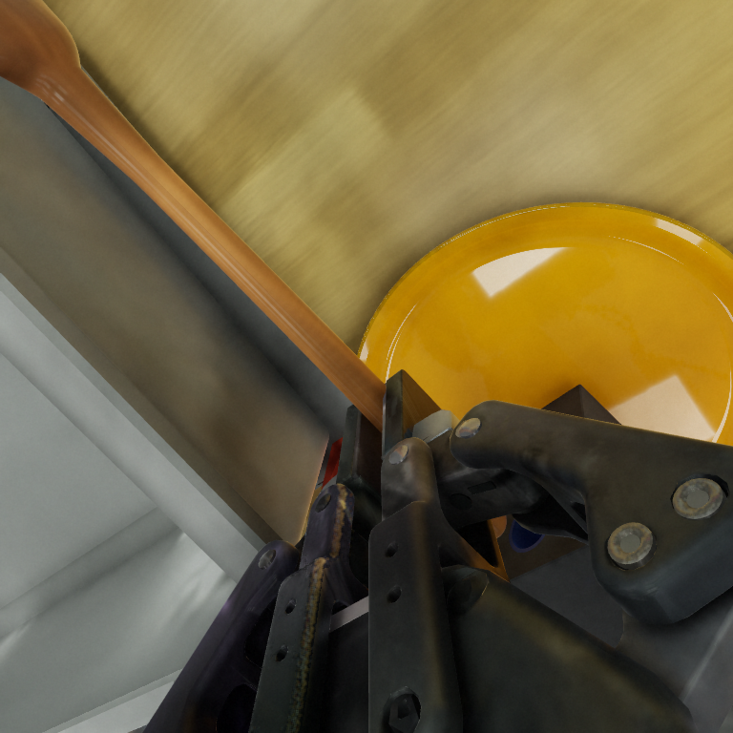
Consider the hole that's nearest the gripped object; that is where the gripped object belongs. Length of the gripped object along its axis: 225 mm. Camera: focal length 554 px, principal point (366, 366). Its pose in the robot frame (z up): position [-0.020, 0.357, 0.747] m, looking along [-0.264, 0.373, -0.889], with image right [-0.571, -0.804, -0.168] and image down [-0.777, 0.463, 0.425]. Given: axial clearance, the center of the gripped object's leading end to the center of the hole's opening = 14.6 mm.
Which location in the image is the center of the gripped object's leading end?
(499, 528)
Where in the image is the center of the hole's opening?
(529, 525)
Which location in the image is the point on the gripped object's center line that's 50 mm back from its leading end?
(401, 430)
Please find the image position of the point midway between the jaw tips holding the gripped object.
(396, 411)
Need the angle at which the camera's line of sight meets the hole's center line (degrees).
58 degrees
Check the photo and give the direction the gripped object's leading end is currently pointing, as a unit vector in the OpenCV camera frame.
[0.65, 0.68, 0.34]
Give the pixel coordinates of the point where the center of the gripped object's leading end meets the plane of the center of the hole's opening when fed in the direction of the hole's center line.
(529, 555)
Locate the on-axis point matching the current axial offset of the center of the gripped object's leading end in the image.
(500, 499)
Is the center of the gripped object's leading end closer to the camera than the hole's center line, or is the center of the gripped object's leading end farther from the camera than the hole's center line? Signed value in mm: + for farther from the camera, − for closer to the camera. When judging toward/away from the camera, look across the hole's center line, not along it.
-11
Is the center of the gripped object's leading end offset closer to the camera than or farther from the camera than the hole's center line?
Closer
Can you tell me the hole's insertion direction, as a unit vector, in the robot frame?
[-0.98, -0.22, 0.00]
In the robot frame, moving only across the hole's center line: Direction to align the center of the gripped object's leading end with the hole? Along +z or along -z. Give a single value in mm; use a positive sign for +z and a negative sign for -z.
-13
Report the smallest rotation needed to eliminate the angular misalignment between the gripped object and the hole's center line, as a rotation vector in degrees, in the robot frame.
[-2, 7, 8]
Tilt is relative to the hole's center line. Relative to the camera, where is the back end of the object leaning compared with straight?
Toward the camera
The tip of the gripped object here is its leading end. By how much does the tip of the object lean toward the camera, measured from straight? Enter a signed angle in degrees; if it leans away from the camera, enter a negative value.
-10°
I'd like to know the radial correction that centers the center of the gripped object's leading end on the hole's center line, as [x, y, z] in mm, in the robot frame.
[0.3, -1.4, -13.5]
